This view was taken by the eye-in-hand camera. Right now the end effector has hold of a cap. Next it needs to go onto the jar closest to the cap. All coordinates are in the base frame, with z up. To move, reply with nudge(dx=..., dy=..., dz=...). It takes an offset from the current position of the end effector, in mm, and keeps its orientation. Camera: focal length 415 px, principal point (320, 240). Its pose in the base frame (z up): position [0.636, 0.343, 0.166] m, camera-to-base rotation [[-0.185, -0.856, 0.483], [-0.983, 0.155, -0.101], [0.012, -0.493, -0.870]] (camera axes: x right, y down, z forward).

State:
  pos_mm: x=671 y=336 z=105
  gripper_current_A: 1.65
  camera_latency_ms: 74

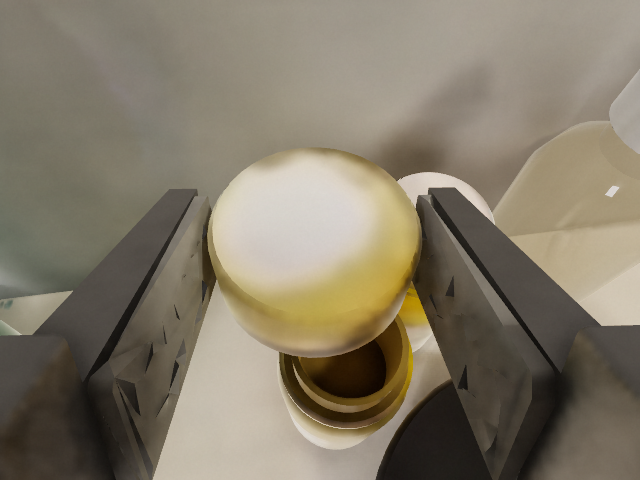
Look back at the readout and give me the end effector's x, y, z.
x=671 y=336 z=105
